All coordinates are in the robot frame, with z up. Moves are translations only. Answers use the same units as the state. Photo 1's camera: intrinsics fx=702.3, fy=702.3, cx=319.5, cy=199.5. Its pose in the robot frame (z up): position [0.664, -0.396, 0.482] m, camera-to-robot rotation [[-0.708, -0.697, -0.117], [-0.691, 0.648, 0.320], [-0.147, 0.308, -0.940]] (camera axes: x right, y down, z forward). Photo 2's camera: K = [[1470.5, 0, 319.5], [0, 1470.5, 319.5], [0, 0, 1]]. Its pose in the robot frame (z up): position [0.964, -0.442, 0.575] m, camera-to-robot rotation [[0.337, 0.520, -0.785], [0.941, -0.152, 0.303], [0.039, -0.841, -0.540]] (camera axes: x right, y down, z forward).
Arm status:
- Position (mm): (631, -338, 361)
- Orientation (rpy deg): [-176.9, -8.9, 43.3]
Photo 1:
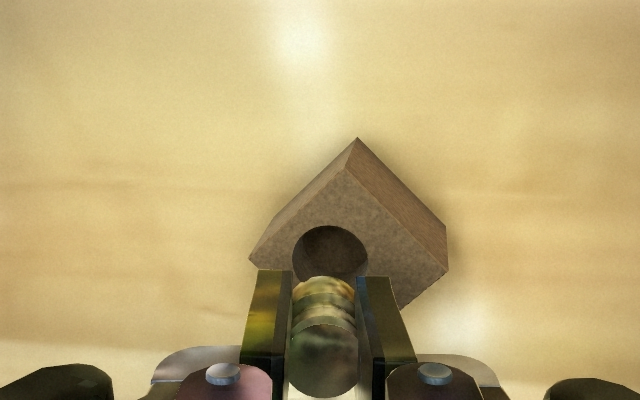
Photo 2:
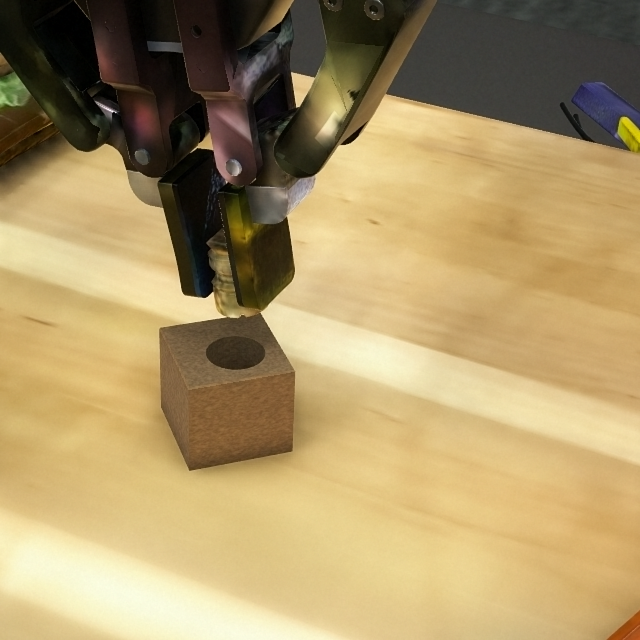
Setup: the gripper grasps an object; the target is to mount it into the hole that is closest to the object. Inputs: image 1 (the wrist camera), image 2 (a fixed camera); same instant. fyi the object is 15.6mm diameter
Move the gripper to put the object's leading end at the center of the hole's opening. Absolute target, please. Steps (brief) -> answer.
Now at (631, -338, 361)
Move by (4, -3, -12)
x: 631 + 4 = 635
y: -338 - 3 = -341
z: 361 - 12 = 349
Final answer: (635, -341, 349)
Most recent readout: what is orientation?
[-176.9, -8.9, 43.3]
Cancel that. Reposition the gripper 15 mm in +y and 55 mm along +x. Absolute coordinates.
(686, -323, 361)
